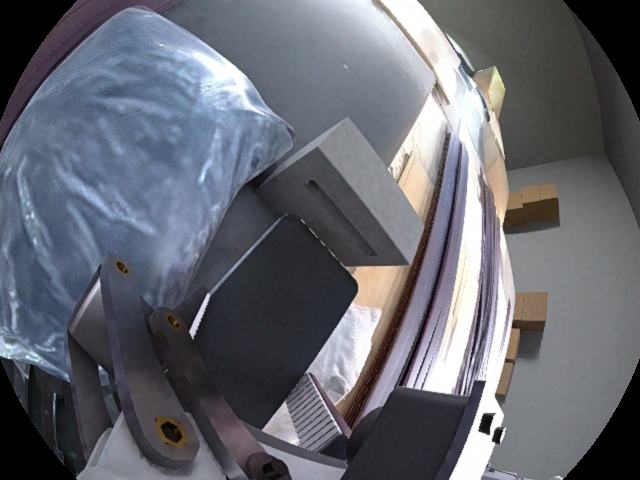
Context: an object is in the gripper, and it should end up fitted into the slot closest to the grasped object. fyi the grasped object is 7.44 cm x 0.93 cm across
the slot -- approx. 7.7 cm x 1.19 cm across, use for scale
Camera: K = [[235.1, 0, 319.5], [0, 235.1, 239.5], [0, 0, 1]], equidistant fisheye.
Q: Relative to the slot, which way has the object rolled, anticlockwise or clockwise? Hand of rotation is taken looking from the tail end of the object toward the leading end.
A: anticlockwise

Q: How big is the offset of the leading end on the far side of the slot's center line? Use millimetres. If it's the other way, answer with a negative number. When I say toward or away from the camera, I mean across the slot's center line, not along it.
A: 4

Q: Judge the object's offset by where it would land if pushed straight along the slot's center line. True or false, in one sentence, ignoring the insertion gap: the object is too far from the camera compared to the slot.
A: True, it is too far from the camera.

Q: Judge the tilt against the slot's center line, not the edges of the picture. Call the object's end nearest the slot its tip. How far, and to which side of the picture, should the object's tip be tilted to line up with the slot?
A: 5° to the left

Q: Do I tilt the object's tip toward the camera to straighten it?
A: Yes.
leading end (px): [326, 250]
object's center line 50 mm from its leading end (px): [281, 309]
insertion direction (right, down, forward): [0.49, -0.75, 0.45]
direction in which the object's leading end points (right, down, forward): [0.54, -0.67, 0.51]
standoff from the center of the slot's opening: 24 mm
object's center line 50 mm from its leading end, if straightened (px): [286, 314]
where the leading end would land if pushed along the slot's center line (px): [342, 225]
